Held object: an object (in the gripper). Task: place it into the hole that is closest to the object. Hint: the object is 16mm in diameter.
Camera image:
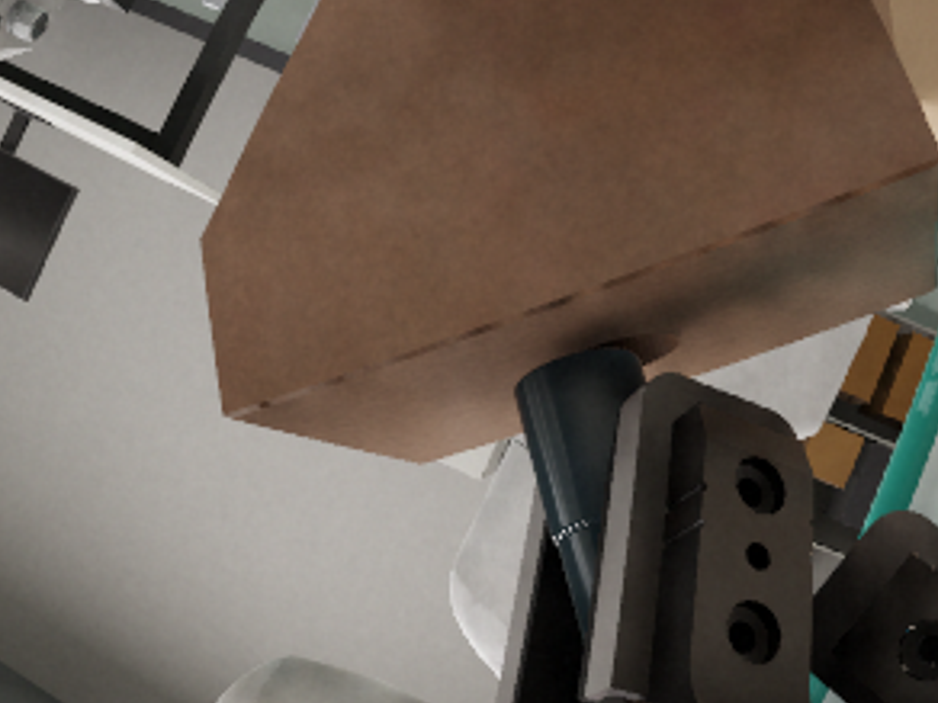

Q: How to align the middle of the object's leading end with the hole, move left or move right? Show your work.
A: Leading end at (576, 376), hole at (616, 358)
Gap along the axis ≈ 3.1 mm
Pushed straight in, it lands at (570, 353)
Its miss has a component of 42.7 px left
Scale that way ≈ 7.92 px/mm
Offset = 42.7 / 7.92 = 5.4 mm
Answer: Right
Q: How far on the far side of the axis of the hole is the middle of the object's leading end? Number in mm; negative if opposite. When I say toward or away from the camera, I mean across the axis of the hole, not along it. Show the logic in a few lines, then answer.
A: Leading end at (576, 376), hole at (616, 358)
Gap along the axis ≈ 3.1 mm
Pushed straight in, it lands at (570, 353)
Its miss has a component of 17.3 px toward the camera
Scale that way ≈ 2.1 px/mm
Offset = 17.3 / 2.1 = 8.2 mm
Answer: -8.2
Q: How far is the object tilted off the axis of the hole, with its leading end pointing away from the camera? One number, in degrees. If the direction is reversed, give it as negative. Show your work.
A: Leading end at (576, 376)
10 mm back along its center line: (597, 452)
If it were straight, that would be at (597, 454)
The difference has a component of 1.6 px toward the camera
At about 1.5 px/mm, that's 1.6 / 1.5 = 1.1 mm
Its tail end leans asin(1.1 / 10) = 6° that way, so its leading end points away from the camera
Answer: 6
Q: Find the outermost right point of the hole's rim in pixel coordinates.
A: (680, 340)
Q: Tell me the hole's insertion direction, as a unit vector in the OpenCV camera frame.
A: [-0.22, -0.89, 0.41]
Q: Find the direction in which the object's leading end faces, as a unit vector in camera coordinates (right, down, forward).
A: [-0.22, -0.84, 0.50]
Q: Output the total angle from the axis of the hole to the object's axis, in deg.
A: 6°
